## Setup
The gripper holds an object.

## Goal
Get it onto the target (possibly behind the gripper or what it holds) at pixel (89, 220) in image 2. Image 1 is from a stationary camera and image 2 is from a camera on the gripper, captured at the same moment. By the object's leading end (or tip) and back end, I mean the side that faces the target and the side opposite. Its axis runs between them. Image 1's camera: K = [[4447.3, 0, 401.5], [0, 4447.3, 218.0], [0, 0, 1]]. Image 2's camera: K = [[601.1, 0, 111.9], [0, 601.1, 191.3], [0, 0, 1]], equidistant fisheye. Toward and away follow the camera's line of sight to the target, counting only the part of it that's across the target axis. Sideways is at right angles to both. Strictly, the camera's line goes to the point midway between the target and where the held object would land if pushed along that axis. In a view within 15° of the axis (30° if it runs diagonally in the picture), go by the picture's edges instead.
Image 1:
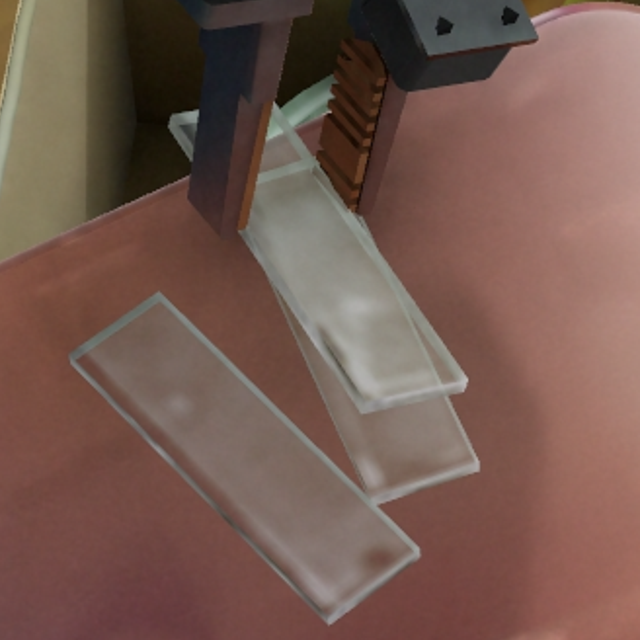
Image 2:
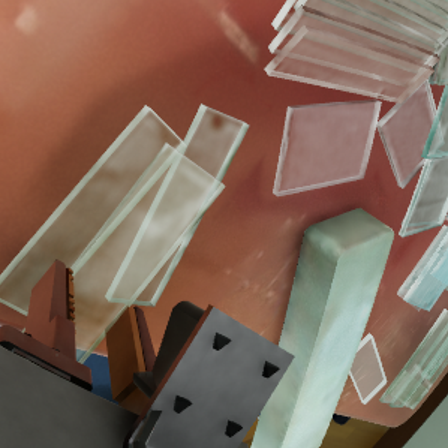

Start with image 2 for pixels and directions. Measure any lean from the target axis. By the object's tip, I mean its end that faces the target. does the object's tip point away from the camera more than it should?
yes
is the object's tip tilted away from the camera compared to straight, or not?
yes
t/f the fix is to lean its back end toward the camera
false
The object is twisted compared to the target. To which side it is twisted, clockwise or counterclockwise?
Counterclockwise
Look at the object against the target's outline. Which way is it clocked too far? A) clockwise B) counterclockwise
B
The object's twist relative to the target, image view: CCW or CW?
CCW
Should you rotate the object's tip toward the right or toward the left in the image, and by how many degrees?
Toward the left, 8.9°
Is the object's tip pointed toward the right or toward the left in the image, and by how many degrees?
Toward the right, 8.9°
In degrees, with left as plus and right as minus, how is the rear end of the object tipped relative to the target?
+8.9°
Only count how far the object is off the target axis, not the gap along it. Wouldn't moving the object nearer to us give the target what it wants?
Yes
